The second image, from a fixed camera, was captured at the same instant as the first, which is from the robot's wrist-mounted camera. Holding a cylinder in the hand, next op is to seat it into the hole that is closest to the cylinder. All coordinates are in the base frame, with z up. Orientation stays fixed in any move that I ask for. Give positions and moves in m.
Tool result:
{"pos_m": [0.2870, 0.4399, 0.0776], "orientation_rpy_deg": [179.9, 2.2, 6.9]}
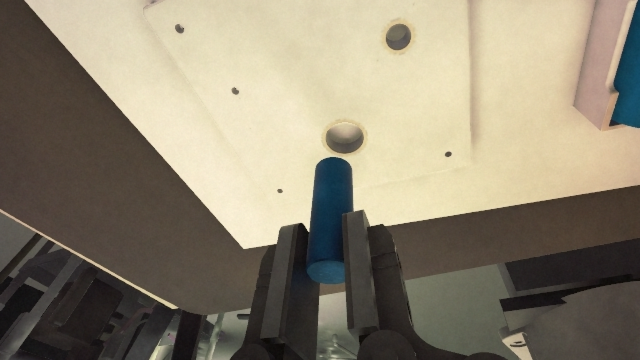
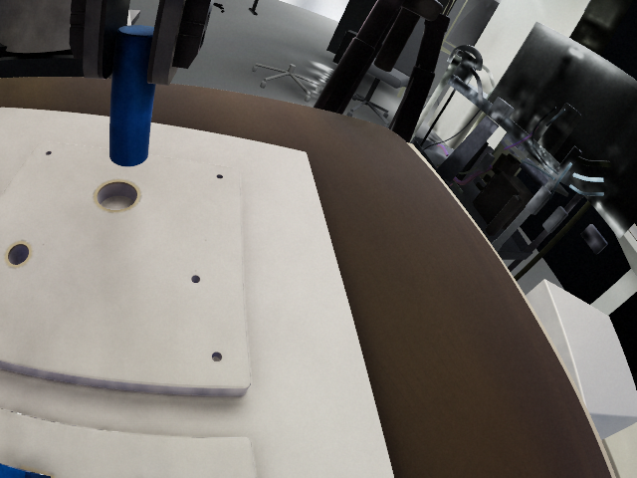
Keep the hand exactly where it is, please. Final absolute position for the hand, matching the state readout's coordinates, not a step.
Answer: [0.2870, 0.4399, 0.0776]

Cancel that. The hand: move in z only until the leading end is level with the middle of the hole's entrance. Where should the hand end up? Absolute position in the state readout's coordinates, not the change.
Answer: [0.2870, 0.4399, 0.0574]
